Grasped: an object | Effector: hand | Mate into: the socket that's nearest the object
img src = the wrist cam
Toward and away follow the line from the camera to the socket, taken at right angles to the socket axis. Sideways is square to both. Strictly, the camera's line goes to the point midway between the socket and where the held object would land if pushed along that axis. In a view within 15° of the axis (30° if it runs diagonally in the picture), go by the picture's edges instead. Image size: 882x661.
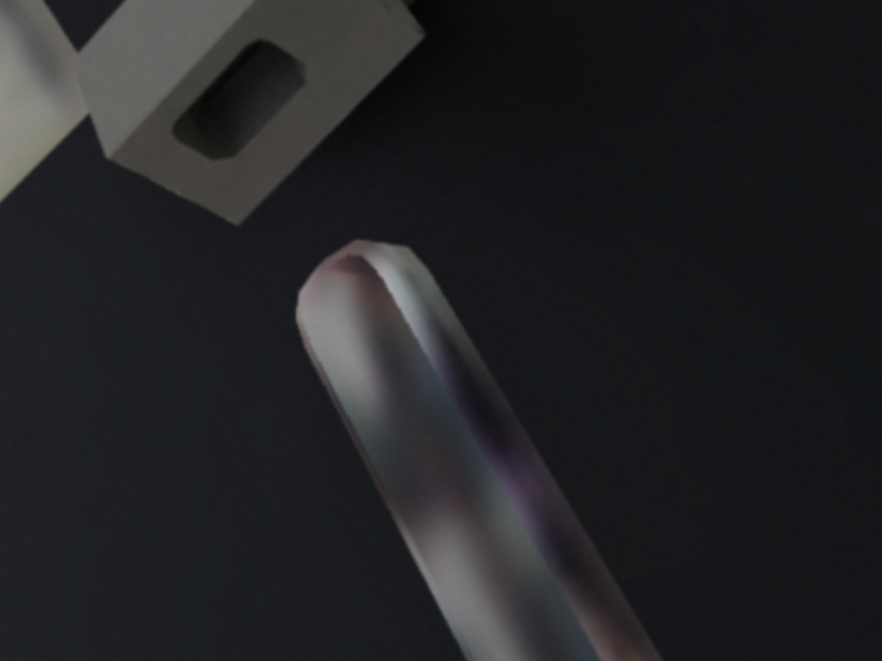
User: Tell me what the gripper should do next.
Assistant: Swing the object's rear end 14.8 degrees to the near side, pivoting on its leading end. Roll it 7.7 degrees clockwise, as seen from its rear end. Move the object 2.0 mm left and 1.5 mm to the near side. Then guide it straight in.

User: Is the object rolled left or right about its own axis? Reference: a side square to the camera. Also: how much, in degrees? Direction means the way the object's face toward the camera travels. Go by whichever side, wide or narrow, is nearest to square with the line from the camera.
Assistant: Left, 30.9 degrees

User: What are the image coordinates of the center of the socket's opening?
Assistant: (240,102)

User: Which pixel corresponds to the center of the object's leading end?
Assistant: (340,261)

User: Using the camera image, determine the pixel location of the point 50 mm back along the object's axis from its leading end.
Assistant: (536,613)

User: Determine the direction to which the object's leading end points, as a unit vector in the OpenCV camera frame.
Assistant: [-0.41, -0.75, 0.52]

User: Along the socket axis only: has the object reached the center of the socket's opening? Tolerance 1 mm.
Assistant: No

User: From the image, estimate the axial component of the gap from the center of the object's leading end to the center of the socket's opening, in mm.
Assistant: 35.8 mm

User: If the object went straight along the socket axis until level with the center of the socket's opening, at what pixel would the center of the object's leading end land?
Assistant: (256,103)

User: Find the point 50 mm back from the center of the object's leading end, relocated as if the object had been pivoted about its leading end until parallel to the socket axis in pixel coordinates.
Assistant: (511,584)

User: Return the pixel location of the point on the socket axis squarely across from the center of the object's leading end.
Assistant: (323,261)
